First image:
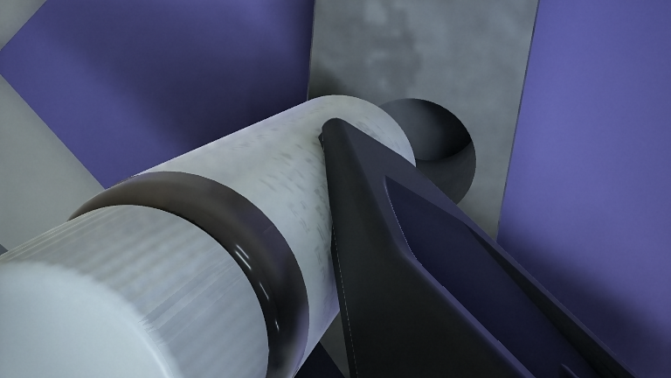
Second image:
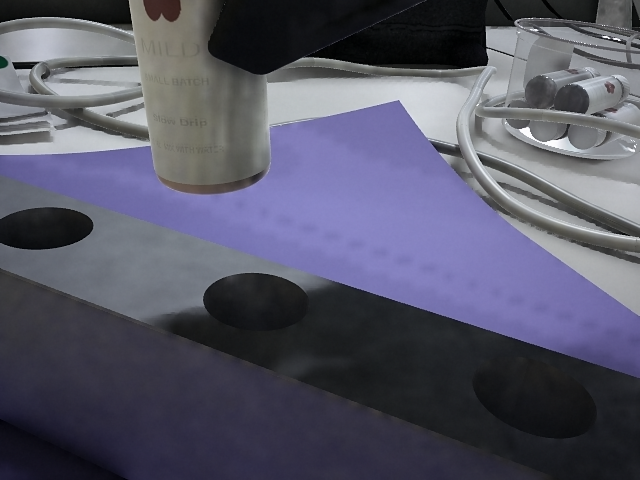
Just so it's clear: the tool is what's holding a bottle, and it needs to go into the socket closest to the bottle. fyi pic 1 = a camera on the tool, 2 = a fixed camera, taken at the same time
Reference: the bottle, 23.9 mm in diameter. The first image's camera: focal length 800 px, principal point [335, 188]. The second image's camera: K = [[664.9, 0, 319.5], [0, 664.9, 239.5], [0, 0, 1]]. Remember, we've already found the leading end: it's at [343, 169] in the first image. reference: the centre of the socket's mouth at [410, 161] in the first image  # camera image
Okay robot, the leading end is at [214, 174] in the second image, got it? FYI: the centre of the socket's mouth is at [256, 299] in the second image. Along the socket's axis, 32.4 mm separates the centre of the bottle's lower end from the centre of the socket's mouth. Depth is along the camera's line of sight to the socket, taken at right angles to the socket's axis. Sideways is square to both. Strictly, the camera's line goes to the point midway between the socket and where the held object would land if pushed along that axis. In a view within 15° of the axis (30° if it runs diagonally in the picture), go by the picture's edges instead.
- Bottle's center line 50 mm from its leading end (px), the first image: [214, 275]
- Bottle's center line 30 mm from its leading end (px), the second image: [198, 25]

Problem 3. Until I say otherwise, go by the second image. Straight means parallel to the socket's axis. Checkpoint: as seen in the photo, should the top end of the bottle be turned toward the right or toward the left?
right

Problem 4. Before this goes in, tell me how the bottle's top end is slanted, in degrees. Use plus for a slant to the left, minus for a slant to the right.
+7.4°
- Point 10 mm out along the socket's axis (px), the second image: [259, 263]
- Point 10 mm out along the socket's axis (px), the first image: [404, 178]

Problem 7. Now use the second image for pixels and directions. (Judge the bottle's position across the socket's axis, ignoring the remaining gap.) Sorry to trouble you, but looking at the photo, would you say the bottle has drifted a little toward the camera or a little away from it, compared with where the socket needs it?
toward
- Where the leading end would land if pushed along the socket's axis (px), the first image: [375, 115]
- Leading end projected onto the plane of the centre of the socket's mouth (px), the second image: [209, 305]

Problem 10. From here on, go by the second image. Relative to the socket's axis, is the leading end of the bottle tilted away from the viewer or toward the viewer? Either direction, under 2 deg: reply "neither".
neither

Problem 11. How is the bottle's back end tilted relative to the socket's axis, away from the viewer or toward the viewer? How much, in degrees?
Toward, 0.9 deg
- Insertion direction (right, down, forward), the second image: [-0.11, 0.88, 0.45]

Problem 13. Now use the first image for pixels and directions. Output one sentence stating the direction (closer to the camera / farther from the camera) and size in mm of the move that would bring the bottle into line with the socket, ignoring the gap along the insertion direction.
Move it 5.3 mm farther from the camera.

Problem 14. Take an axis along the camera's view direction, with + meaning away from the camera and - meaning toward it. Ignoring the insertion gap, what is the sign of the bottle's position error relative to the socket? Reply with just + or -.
-
